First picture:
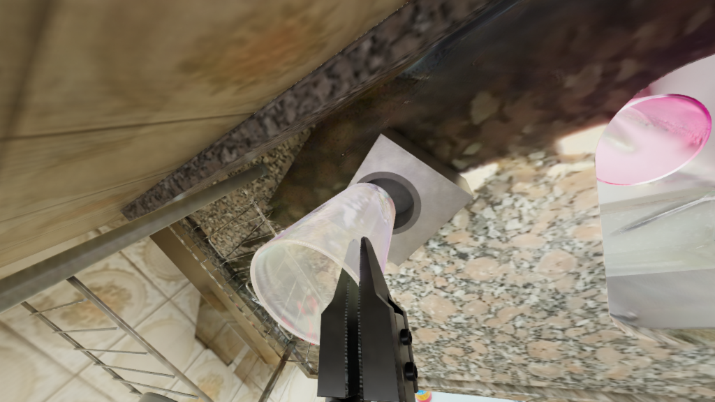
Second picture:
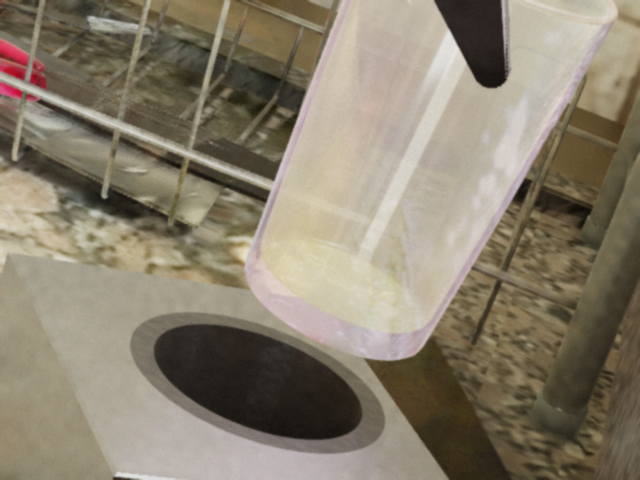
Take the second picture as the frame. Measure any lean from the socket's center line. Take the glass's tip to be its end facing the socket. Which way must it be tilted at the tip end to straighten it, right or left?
right

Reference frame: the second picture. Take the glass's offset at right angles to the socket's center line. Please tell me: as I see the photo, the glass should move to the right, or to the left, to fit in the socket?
To the left

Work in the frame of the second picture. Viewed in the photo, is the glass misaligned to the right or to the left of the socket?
Right

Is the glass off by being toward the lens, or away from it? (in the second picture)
Away from the lens, 7.4 mm.

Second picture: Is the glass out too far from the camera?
Yes
